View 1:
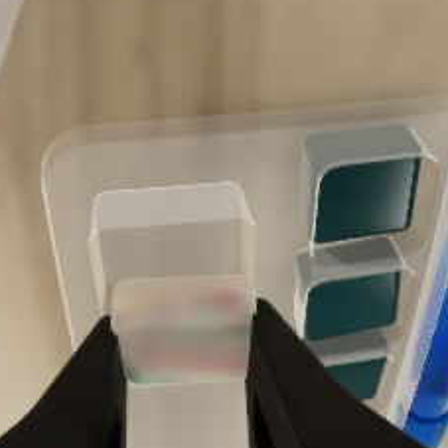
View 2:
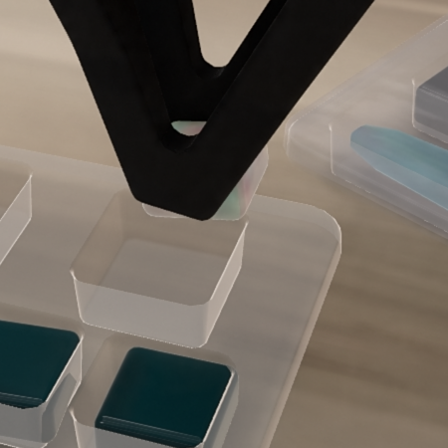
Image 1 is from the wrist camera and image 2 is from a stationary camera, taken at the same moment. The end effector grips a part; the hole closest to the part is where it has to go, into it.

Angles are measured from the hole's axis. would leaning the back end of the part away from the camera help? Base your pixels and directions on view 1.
no
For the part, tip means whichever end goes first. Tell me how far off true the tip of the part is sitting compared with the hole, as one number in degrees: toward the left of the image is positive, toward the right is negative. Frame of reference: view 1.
-5°
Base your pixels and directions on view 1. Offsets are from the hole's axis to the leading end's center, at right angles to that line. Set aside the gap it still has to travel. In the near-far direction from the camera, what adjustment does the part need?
Move it farther from the camera.
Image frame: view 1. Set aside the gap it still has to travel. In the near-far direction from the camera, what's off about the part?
It's too near the camera.
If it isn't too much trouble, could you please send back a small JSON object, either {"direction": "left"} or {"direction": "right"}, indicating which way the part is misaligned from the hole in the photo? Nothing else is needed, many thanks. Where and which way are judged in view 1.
{"direction": "right"}
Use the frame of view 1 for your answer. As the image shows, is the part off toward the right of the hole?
Yes
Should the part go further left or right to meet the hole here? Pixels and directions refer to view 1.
left
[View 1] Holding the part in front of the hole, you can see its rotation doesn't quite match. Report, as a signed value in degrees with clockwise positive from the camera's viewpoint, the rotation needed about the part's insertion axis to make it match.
+3 degrees
